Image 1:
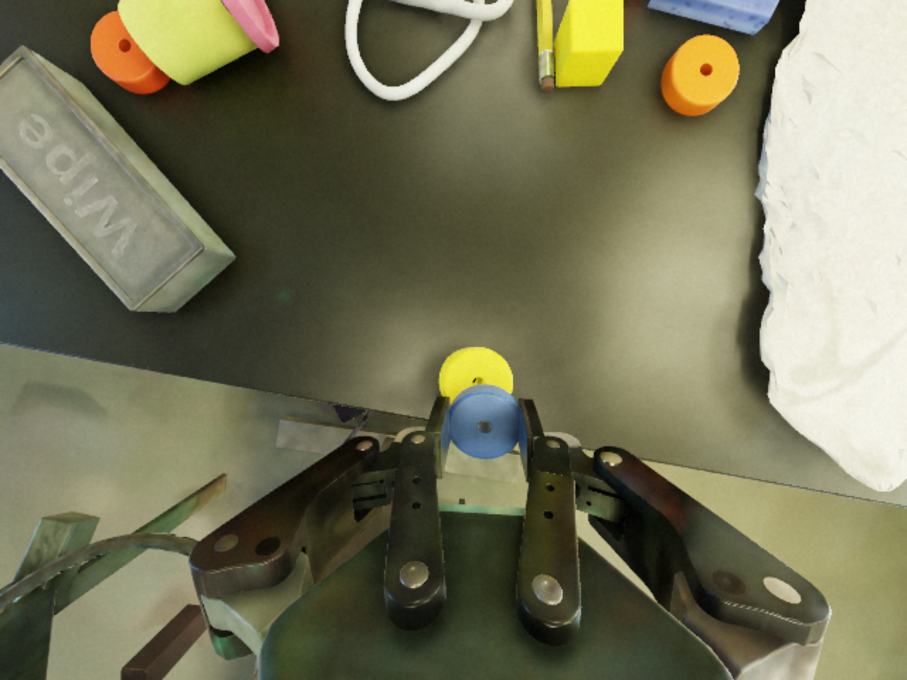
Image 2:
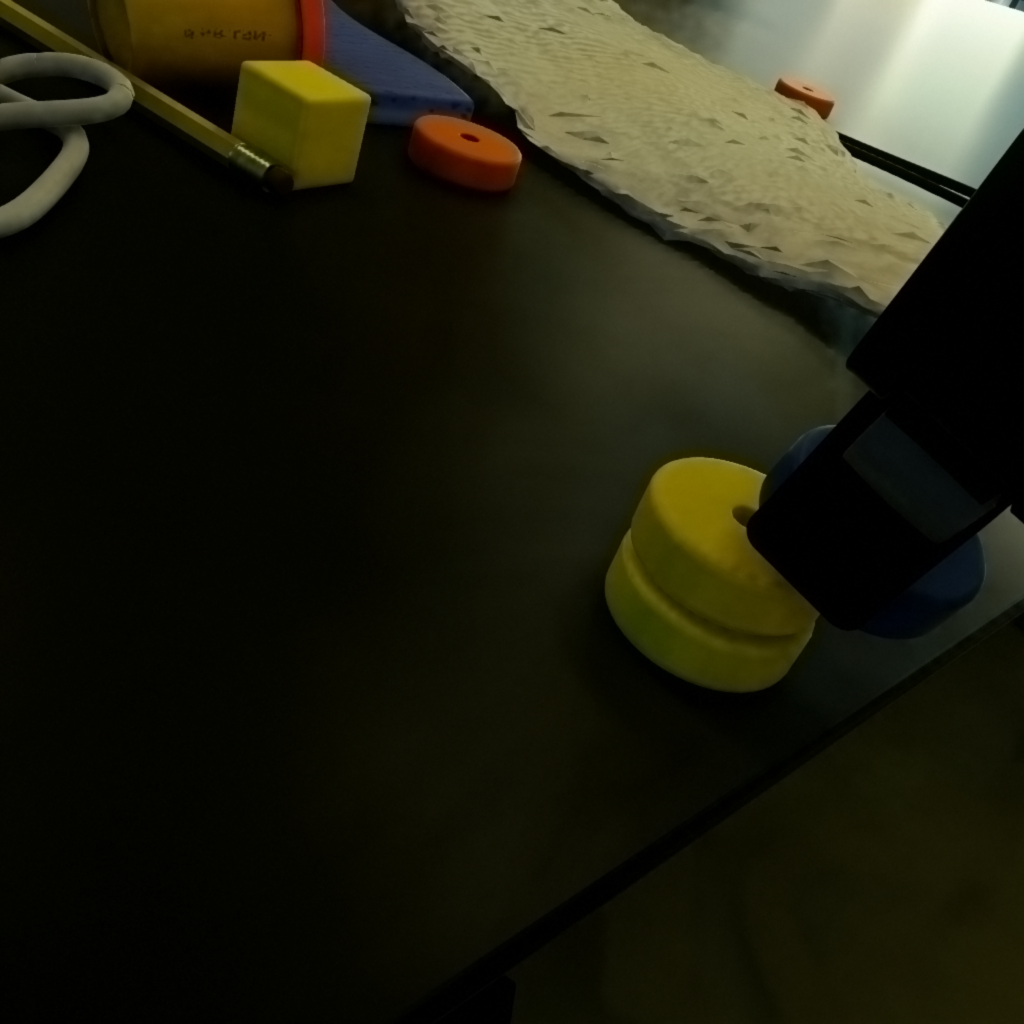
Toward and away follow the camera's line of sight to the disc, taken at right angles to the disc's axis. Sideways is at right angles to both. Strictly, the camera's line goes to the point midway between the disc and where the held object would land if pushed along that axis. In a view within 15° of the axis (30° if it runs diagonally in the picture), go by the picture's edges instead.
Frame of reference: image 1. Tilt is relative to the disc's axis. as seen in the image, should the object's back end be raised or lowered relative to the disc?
it should be raised.

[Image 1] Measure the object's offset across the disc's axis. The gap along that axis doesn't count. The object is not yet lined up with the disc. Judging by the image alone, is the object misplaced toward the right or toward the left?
Toward the right

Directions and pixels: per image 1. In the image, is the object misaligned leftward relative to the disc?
No

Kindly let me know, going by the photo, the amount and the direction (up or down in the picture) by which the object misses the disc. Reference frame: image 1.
Down, 16.1 mm

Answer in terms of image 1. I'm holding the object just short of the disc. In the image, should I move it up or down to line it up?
up

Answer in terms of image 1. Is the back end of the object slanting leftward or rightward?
It slants leftward.

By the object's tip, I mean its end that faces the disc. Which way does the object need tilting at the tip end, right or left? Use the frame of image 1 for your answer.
Left
